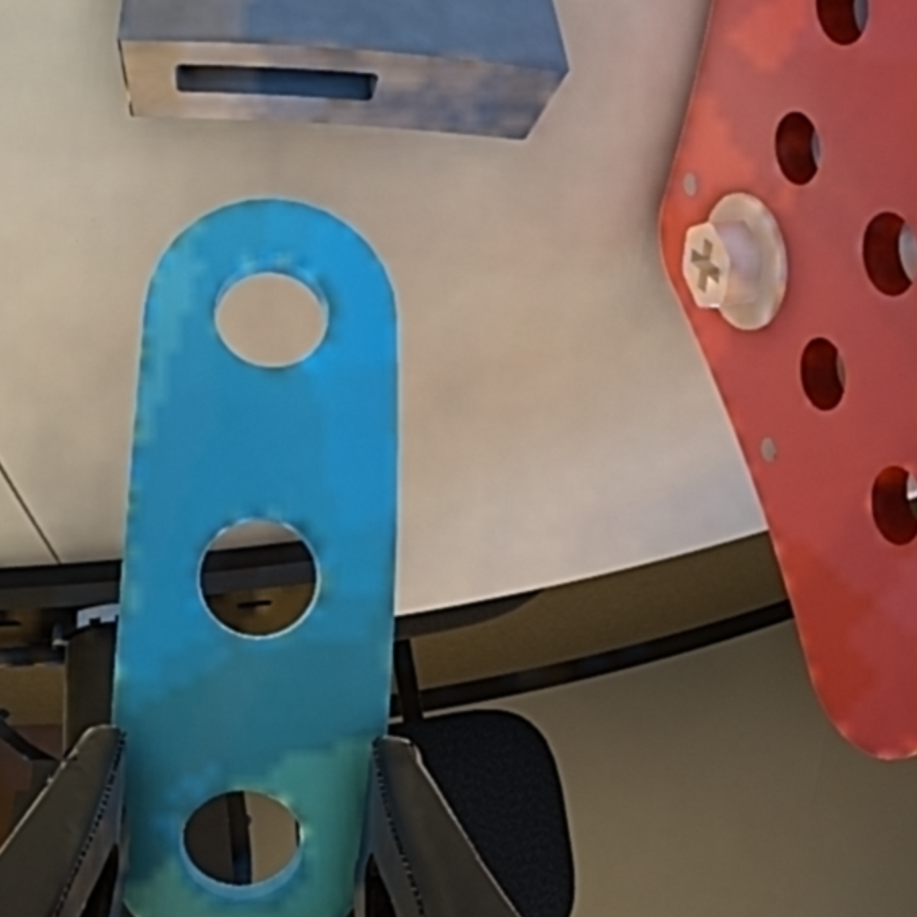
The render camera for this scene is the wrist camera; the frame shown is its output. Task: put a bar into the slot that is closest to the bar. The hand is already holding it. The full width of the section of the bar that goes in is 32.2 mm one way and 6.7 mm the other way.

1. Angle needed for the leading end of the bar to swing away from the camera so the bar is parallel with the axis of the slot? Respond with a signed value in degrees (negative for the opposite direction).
-1
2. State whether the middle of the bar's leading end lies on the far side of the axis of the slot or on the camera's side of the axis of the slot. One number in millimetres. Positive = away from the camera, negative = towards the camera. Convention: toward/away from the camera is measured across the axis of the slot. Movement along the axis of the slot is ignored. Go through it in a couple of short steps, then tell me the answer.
Leading end at x=274, y=206, slot at x=276, y=81
Gap along the axis ≈ 26.2 mm
Pushed straight in, it lands at x=275, y=63
Its miss has a component of 18.2 px towards the camera
Scale that way ≈ 3.61 px/mm
Offset = 18.2 / 3.61 = 5.0 mm
So: -5.0
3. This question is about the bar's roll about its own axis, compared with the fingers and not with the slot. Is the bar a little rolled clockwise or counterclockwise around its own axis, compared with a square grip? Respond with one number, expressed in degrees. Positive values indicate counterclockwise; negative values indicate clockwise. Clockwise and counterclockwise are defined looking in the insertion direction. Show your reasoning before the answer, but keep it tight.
Across its leading end, its midline runs from x=227, y=204 to x=321, y=209
Square in the fingers, that would run from x=227, y=204 to x=321, y=208
So it's rolled about 1° clockwise
So: -1
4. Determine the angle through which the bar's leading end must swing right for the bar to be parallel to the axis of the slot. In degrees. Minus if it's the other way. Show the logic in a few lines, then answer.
Leading end at x=274, y=206
50 mm back along its center line: x=259, y=560
If it were straight, that would be at x=265, y=561
The difference has a component of 5.9 px left
At about 7.82 px/mm, that's 5.9 / 7.82 = 0.8 mm
Its tail end leans asin(0.8 / 50) = 1° that way, so its leading end points right
So: -1
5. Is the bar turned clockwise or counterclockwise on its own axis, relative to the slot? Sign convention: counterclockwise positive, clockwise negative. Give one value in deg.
+1
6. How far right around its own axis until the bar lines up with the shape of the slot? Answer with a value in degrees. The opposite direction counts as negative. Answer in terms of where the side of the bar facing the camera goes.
+1
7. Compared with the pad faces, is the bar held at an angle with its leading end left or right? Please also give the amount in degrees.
0°
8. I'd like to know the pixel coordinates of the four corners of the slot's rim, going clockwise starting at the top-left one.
x=174, y=63, x=379, y=73, x=371, y=101, x=176, y=92
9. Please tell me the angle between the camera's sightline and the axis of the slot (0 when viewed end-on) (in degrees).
54
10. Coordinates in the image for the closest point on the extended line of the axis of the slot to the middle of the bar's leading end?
x=275, y=221
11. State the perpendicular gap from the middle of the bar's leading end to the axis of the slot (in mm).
5.0
